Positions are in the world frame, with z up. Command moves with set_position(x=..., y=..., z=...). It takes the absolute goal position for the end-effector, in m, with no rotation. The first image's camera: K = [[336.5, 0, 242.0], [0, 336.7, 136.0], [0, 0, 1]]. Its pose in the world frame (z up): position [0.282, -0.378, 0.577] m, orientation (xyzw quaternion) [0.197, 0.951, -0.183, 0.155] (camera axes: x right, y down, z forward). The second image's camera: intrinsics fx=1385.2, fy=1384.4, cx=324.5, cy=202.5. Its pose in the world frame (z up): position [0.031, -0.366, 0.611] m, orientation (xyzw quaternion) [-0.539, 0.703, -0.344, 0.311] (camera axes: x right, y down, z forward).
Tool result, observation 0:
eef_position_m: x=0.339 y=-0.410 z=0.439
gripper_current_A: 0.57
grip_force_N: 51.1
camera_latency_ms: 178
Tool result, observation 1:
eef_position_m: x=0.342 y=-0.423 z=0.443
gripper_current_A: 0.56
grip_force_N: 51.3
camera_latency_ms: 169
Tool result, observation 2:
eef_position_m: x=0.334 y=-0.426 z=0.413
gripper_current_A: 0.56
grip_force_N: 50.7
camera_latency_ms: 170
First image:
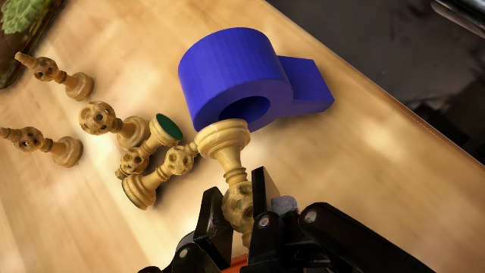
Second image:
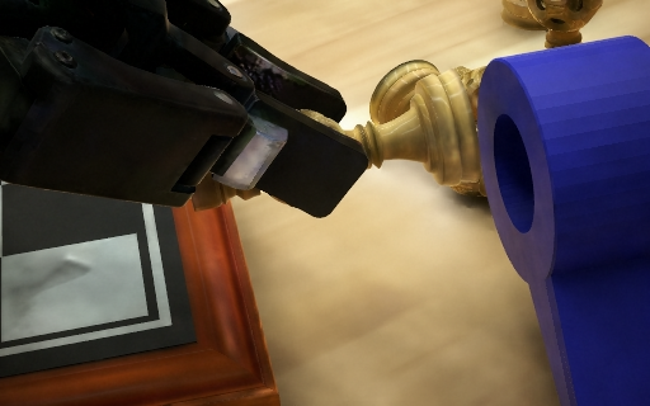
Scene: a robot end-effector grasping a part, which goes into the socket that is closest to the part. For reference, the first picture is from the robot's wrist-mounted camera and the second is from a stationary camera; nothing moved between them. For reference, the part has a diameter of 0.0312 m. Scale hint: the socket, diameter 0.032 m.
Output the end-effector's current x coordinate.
0.334
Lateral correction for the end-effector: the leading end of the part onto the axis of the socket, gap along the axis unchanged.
set_position(x=0.319, y=-0.426, z=0.405)
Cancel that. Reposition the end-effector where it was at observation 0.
set_position(x=0.339, y=-0.410, z=0.439)
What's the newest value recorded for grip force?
50.7 N
